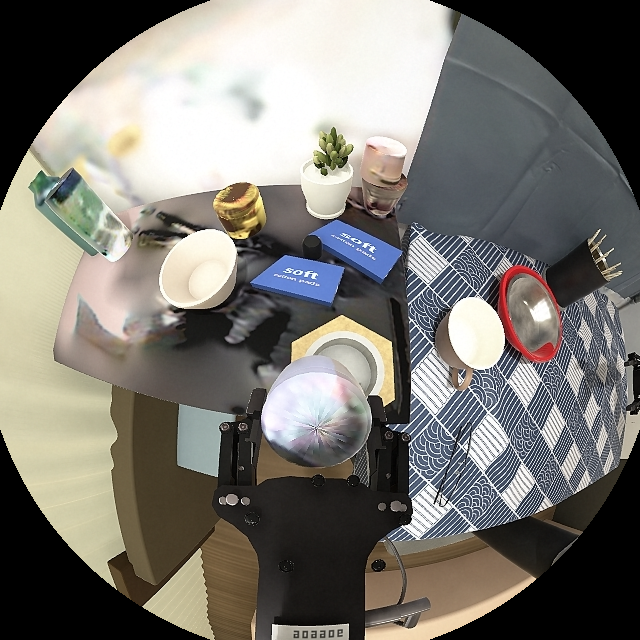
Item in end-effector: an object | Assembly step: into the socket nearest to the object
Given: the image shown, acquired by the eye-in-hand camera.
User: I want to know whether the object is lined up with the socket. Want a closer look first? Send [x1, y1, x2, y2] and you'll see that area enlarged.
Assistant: [220, 280, 410, 470]
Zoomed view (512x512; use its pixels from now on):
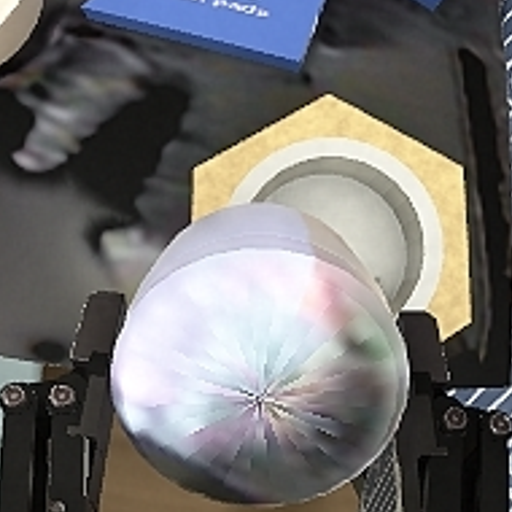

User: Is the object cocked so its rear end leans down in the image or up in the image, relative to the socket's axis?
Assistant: Down

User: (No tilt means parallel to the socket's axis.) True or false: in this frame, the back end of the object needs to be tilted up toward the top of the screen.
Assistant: True

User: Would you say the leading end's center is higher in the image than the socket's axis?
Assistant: No

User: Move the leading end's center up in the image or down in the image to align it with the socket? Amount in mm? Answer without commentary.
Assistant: 20.9 mm up

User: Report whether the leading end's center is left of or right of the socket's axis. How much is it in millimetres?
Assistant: 23.7 mm left

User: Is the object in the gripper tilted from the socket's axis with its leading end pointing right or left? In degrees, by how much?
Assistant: 2° left

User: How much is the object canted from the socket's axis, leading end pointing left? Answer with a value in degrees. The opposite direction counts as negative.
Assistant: 2

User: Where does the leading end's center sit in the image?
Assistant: (258, 311)

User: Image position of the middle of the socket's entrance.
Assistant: (332, 247)

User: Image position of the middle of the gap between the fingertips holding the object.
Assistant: (261, 325)

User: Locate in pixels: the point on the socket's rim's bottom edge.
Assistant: (333, 341)

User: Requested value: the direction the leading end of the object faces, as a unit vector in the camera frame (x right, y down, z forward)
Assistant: [-0.02, -0.03, 1.00]

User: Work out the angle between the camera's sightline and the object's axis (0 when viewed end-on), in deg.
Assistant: 20

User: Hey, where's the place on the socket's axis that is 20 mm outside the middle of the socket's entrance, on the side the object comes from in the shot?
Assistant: (338, 241)

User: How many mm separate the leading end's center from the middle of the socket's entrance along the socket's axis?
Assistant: Can't tell exactly when looking along the axis: roughly 23 to 45 mm. A look from the side would settle it.

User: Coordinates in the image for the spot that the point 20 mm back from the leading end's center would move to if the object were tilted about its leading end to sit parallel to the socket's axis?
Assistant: (256, 312)

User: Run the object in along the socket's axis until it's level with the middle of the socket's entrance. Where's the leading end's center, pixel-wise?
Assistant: (261, 310)
